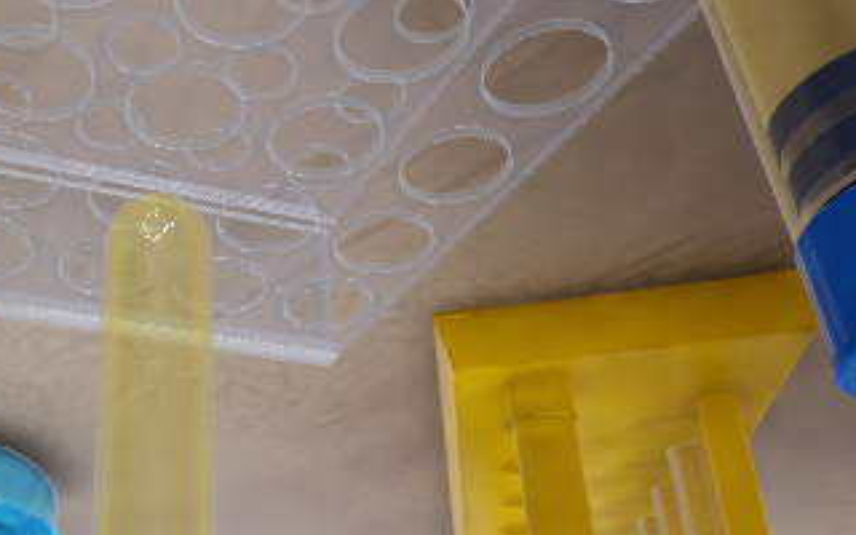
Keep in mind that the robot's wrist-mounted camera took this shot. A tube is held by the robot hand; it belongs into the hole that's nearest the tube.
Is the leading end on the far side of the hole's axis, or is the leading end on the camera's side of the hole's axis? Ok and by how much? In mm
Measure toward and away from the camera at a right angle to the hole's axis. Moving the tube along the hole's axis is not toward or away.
Camera's side, 2.1 mm
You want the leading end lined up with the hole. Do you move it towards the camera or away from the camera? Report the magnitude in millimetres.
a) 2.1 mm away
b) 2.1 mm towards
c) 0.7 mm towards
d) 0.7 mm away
a
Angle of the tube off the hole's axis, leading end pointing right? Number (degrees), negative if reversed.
0
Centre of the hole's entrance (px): (184, 112)
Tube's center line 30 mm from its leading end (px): (155, 455)
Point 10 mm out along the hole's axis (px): (185, 183)
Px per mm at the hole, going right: 8.5
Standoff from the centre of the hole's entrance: 14.1 mm
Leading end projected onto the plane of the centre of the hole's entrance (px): (159, 100)
